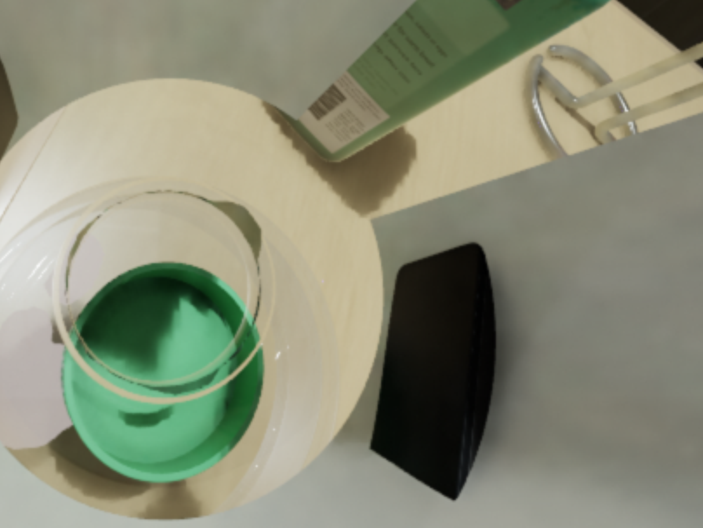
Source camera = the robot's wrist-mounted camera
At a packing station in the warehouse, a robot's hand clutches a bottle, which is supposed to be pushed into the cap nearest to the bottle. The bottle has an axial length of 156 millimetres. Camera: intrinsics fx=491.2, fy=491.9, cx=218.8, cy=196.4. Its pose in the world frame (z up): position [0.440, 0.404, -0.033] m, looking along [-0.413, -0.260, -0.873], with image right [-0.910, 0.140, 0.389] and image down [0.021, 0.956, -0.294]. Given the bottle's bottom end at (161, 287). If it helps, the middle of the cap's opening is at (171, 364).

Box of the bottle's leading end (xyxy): [69, 200, 247, 380]
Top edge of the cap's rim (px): (153, 269)
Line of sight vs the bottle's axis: 5°
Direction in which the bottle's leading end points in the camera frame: [-0.20, 0.20, 0.96]
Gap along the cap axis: 7.5 mm
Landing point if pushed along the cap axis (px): (154, 290)
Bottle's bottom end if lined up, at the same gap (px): (179, 364)
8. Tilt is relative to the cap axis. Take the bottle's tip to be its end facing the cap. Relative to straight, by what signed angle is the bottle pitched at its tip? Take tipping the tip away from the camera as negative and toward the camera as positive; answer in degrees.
-12°
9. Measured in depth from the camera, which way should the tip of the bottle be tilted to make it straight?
Toward the camera
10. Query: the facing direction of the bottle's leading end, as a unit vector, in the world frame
[-0.21, -0.08, -0.97]
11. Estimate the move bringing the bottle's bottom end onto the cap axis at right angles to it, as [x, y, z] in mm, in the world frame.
[-2.6, 21.5, 0.0]
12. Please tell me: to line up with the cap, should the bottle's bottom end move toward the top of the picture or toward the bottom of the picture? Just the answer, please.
Down
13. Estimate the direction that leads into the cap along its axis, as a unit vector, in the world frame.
[0.00, 0.00, -1.00]
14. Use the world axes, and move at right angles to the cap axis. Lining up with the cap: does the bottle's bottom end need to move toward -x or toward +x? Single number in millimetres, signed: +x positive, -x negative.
-2.6
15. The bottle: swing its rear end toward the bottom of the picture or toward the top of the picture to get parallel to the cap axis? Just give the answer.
Up
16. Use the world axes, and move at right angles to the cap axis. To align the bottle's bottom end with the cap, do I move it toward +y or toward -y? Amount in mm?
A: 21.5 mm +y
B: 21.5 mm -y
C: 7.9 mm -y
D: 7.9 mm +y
A
